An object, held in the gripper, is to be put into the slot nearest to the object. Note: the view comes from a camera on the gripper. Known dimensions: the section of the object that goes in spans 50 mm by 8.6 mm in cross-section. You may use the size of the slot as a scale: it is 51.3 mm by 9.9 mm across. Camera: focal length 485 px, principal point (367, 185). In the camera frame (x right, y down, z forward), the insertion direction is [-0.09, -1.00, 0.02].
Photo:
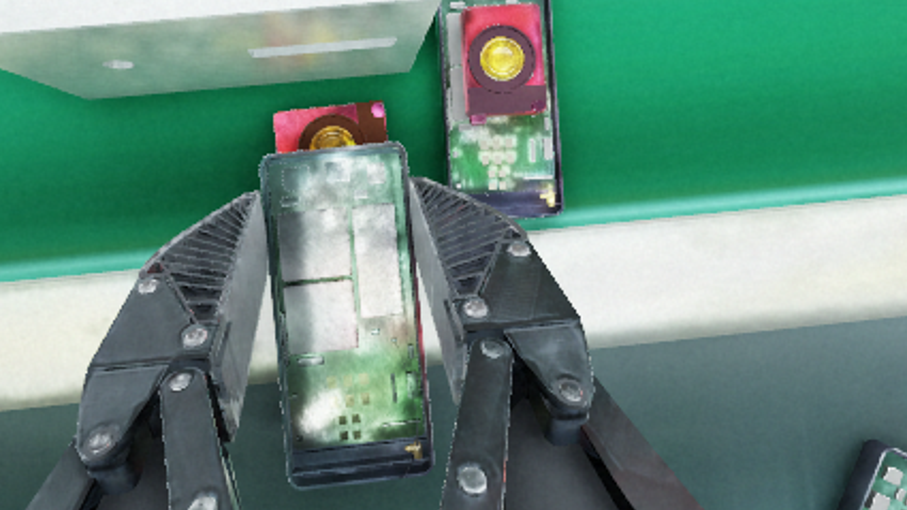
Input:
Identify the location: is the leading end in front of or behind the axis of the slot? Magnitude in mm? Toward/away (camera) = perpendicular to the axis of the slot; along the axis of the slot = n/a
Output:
Hard to tell from this view: somewhere between 13.0 mm in front and 2.0 mm in front. A closer look or another angle would help.
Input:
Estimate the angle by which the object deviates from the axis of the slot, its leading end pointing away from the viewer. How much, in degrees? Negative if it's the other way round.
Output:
-1
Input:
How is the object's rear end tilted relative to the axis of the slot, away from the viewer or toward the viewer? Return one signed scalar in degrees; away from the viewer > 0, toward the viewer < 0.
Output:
1
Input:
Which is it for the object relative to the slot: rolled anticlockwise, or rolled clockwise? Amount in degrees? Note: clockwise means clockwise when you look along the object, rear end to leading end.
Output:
0°
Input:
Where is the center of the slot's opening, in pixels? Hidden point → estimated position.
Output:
(322, 47)
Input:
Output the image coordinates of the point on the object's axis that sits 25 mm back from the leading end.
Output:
(339, 221)
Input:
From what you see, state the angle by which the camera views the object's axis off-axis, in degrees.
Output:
85
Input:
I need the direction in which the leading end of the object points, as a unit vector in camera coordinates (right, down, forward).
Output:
[-0.10, -0.99, 0.00]
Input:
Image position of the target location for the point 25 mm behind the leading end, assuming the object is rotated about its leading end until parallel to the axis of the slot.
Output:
(339, 221)
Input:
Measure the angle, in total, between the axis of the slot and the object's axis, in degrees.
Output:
1
